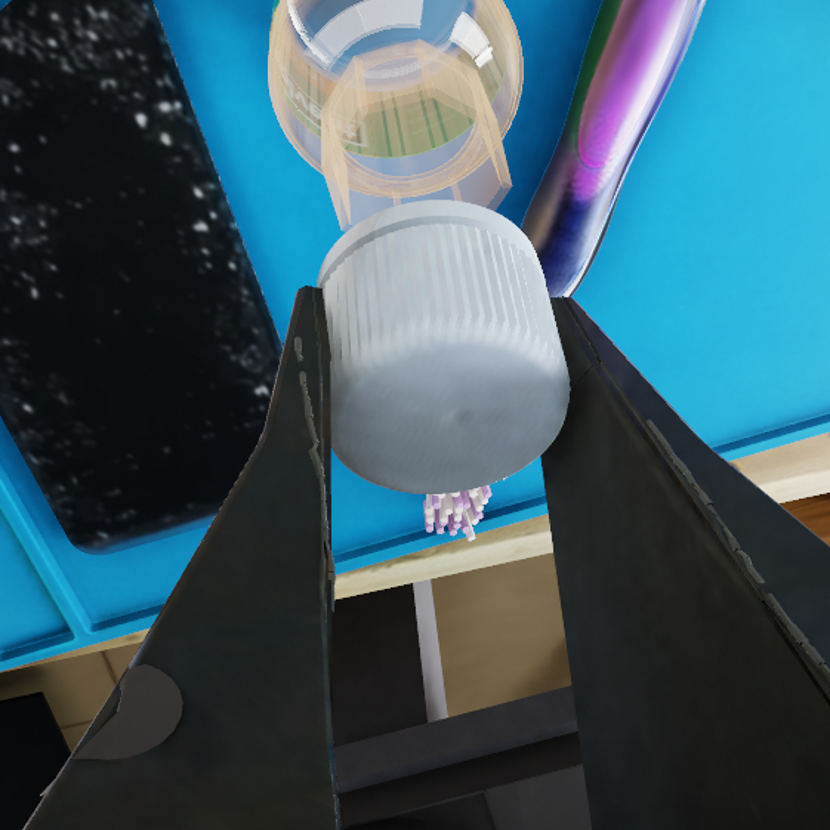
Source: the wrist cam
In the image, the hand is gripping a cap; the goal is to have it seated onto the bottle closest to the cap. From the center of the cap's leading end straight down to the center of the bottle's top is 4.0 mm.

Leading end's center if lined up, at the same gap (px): (421, 189)
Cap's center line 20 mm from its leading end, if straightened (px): (445, 375)
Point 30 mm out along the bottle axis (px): (442, 294)
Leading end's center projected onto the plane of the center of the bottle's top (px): (426, 273)
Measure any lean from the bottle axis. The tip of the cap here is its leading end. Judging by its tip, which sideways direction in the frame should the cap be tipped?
Left
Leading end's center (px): (429, 288)
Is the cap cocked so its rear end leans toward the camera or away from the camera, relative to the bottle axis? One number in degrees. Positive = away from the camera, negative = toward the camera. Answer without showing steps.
10.9
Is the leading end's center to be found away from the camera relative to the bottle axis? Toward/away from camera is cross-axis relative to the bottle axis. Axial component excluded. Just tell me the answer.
Yes
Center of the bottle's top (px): (418, 176)
